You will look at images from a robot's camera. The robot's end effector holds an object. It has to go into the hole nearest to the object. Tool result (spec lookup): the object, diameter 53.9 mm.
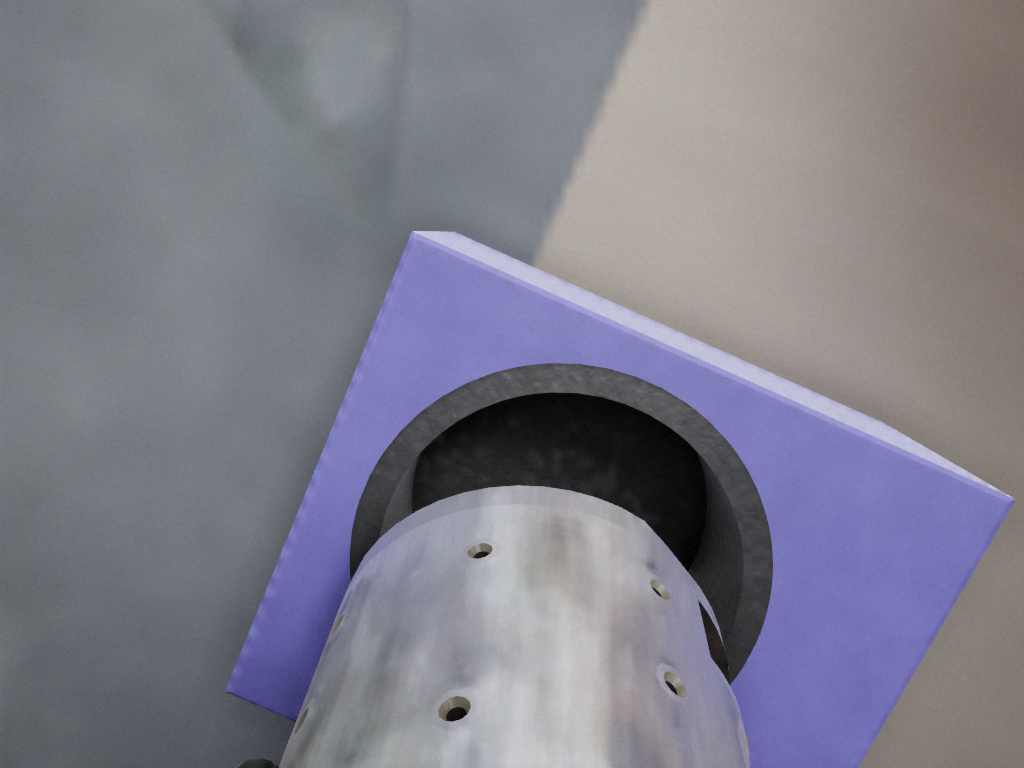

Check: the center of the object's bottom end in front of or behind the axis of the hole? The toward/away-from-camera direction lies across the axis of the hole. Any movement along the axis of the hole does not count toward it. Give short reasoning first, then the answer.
Leading end at (527, 648), hole at (558, 571)
Gap along the axis ≈ 7.9 mm
Pushed straight in, it lands at (528, 623)
Its miss has a component of 52.6 px away from the viewer
Scale that way ≈ 6.21 px/mm
Offset = 52.6 / 6.21 = 8.5 mm
So: Behind

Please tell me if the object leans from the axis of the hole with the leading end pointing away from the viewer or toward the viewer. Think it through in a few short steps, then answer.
Leading end at (527, 648)
10 mm back along its center line: (523, 701)
If it were straight, that would be at (524, 685)
The difference has a component of 16.5 px away from the viewer
At about 6.98 px/mm, that's 16.5 / 6.98 = 2.4 mm
Its tail end leans asin(2.4 / 10) = 14° that way, so its leading end points toward the viewer
So: Toward

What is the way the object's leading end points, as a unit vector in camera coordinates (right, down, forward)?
[0.06, -0.41, 0.91]

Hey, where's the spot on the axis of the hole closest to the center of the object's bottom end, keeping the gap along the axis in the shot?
(558, 594)
